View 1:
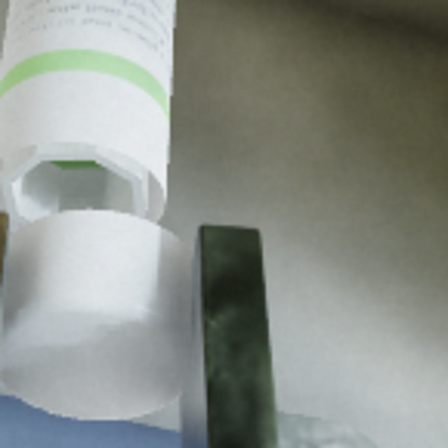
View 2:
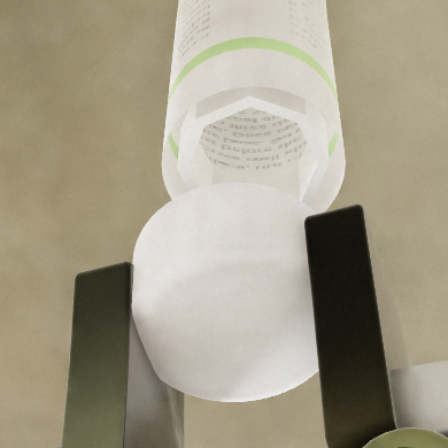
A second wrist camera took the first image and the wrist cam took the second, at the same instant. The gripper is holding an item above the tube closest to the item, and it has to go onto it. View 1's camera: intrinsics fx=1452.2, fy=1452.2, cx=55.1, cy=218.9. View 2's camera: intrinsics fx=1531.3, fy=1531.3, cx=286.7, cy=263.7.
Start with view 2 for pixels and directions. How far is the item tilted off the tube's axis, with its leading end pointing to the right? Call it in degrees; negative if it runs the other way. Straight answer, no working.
-2
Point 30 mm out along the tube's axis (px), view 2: (251, 289)
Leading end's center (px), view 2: (234, 261)
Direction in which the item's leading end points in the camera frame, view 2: [-0.05, -0.59, 0.80]
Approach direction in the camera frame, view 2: [-0.01, -0.52, 0.85]
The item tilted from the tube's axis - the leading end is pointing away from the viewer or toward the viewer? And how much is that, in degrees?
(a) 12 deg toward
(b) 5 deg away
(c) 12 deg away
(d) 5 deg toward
d
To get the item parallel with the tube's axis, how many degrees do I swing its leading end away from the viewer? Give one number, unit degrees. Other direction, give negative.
5
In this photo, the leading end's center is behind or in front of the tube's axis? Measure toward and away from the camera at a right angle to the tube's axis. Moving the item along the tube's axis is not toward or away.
Behind
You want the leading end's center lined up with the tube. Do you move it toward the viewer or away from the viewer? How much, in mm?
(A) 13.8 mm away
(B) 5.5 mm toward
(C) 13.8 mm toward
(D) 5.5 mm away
B
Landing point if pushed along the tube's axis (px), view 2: (236, 202)
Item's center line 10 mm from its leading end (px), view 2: (235, 311)
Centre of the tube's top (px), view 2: (253, 165)
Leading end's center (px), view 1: (98, 274)
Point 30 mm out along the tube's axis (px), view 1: (57, 399)
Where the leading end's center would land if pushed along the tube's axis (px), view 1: (104, 178)
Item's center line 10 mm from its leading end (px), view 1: (93, 340)
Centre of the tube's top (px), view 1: (73, 198)
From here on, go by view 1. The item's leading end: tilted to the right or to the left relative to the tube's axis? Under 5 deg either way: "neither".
neither
